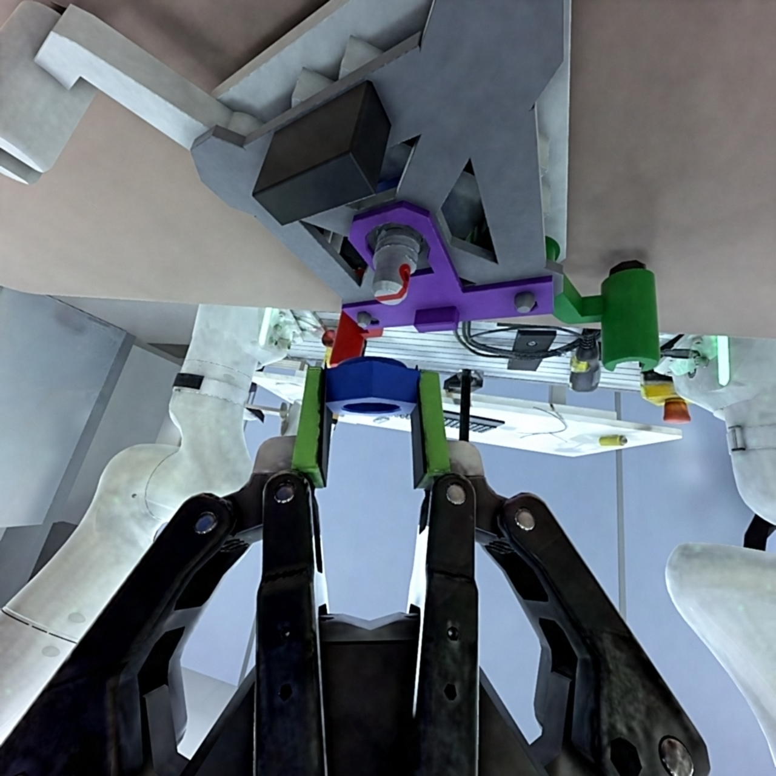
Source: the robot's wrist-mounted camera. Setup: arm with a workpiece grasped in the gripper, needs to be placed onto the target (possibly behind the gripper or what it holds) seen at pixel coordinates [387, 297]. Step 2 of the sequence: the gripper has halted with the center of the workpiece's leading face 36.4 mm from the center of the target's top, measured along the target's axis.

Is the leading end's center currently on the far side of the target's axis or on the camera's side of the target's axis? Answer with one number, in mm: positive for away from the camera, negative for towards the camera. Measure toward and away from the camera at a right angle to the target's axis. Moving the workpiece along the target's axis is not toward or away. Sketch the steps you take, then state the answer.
Leading end at (372, 367), target at (387, 297)
Gap along the axis ≈ 36.4 mm
Pushed straight on, it lands at (388, 285)
Its miss has a component of 12.1 px towards the camera
Scale that way ≈ 1.3 px/mm
Offset = 12.1 / 1.3 = 9.3 mm
Final answer: -9.3

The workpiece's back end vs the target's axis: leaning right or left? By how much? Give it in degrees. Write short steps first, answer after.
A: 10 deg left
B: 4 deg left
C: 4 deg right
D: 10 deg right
Leading end at (372, 367)
10 mm back along its center line: (371, 393)
If it were straight, that would be at (367, 392)
The difference has a component of 4.6 px right
At about 2.68 px/mm, that's 4.6 / 2.68 = 1.7 mm
Its back end leans asin(1.7 / 10) = 10° that way, so its leading end points left
Final answer: D
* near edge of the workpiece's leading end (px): (374, 354)
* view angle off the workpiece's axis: 72 deg
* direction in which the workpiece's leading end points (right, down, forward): [0.00, -0.97, 0.25]
